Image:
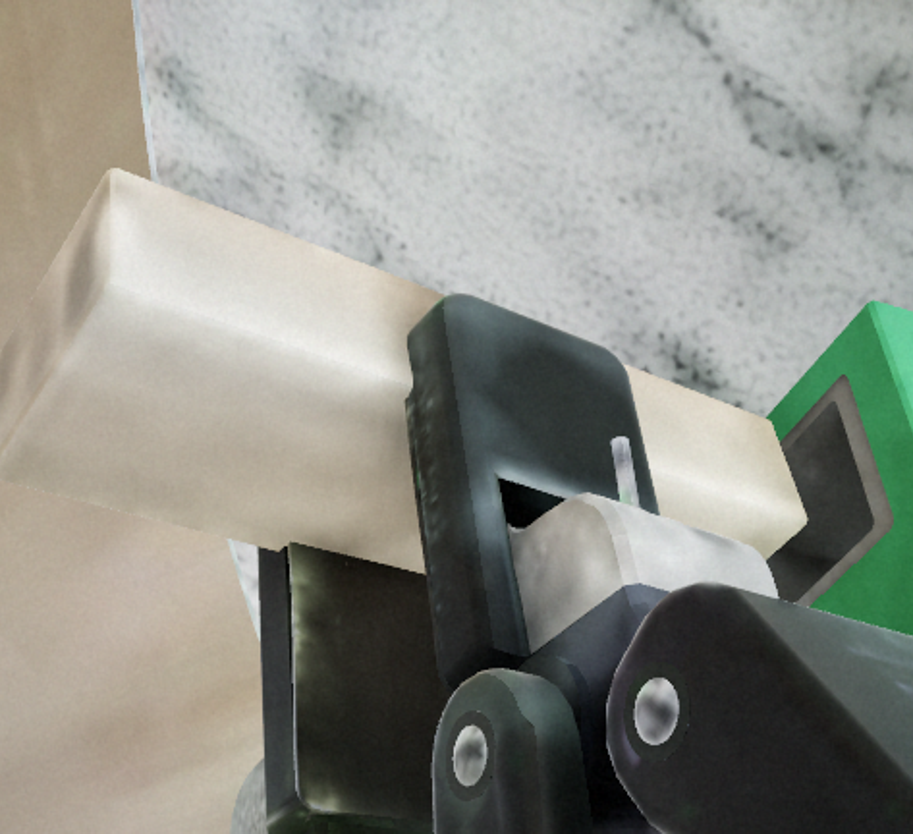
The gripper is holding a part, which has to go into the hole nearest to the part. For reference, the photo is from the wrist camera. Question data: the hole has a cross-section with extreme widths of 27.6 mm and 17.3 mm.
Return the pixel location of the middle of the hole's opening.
(783, 531)
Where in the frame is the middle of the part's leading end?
(718, 537)
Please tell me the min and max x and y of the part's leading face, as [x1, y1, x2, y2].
[635, 418, 813, 653]
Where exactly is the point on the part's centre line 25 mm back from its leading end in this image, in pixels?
(535, 479)
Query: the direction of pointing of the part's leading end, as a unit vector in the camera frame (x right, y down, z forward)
[0.79, 0.28, 0.54]
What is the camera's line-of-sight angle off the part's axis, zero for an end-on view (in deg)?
50
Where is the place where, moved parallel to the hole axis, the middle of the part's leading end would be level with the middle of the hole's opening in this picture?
(777, 548)
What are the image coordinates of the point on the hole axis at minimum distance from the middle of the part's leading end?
(724, 520)
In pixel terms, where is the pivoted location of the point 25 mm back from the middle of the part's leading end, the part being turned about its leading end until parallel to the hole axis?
(514, 498)
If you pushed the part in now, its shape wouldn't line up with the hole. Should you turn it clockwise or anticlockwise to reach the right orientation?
Turn it clockwise.
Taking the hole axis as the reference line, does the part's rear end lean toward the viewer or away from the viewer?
toward
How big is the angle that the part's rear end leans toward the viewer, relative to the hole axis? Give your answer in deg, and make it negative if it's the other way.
8
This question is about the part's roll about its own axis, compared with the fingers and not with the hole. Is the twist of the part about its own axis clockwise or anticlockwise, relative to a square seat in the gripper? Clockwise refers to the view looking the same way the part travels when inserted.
anticlockwise
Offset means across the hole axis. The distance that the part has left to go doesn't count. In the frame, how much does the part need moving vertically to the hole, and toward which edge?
2 mm, toward the top edge
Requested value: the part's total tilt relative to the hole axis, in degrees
10
